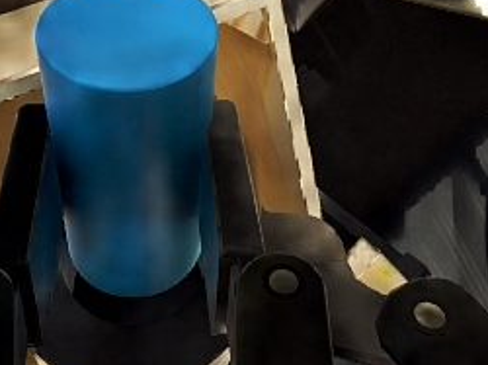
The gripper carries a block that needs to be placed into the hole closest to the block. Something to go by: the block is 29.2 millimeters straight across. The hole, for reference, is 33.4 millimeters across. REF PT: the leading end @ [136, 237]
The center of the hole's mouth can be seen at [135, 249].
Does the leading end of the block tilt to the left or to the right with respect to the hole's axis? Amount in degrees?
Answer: Left, 1°
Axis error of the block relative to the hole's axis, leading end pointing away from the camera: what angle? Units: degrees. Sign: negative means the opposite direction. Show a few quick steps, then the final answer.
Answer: If it were straight, the block would be seen about 23° from end-on
It's seen about 34° from end-on
Its back end leans 34 - 23 = 11° further from the camera, so its leading end points nearer to the camera
=> -11
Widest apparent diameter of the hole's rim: 150 px
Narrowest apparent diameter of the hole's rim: 140 px
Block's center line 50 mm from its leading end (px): [129, 70]
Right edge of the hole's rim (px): [208, 241]
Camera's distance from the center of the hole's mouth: 15.9 cm
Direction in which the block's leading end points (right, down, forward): [-0.06, 0.74, 0.67]
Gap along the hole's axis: 6.4 mm
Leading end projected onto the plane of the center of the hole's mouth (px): [137, 248]
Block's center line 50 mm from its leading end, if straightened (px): [126, 114]
